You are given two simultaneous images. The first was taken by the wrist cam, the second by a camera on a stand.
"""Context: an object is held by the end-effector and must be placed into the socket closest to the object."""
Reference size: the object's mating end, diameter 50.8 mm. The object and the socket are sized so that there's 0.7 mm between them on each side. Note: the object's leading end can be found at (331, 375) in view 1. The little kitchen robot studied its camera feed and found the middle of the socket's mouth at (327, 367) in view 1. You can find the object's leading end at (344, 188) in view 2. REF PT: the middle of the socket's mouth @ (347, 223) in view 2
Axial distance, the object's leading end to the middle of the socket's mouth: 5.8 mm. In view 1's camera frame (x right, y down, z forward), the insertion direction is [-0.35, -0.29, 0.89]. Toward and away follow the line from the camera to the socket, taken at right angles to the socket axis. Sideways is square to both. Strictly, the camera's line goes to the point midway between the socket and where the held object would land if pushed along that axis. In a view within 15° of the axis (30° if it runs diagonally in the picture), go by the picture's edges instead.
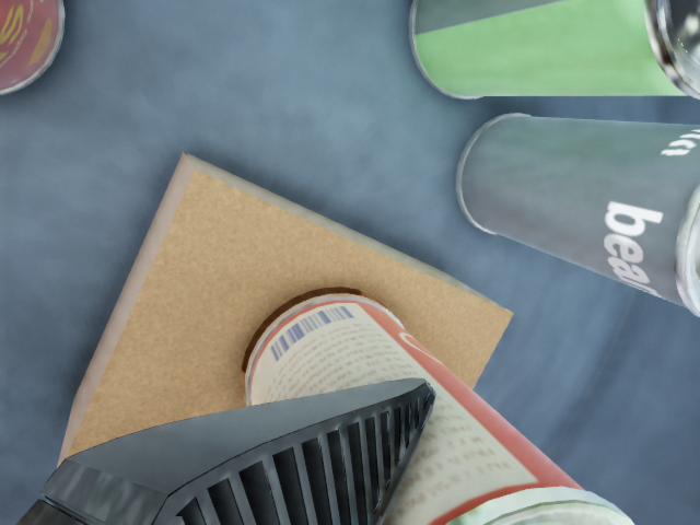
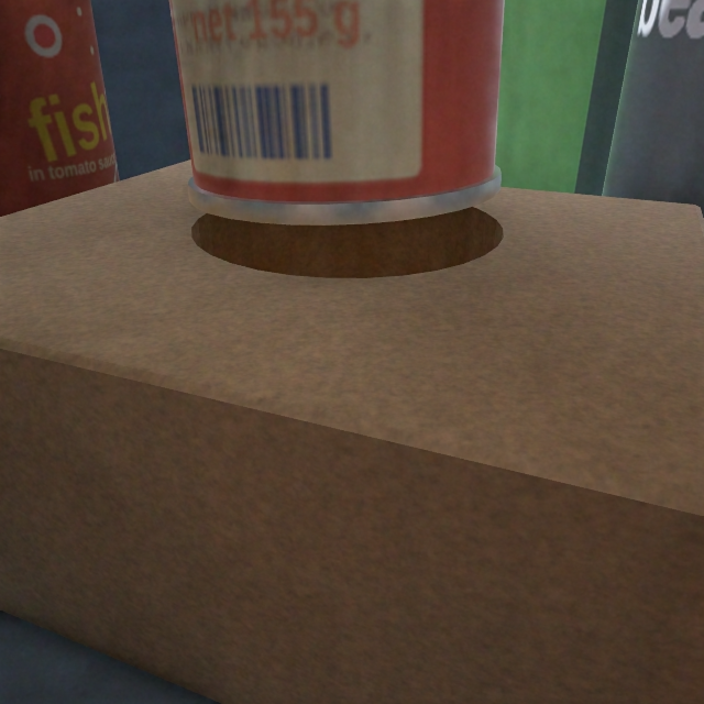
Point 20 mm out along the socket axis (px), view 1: (350, 402)
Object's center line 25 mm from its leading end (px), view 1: (360, 420)
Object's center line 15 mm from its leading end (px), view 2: (341, 92)
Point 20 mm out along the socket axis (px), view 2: (347, 98)
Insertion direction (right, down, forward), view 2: [-0.01, 0.89, 0.46]
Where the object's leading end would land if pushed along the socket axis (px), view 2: (344, 222)
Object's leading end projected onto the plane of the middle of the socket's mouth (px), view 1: (325, 365)

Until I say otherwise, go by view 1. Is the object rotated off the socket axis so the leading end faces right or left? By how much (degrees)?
1 degree right

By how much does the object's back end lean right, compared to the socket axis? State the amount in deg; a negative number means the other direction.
-1

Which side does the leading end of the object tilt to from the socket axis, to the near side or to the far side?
Far side
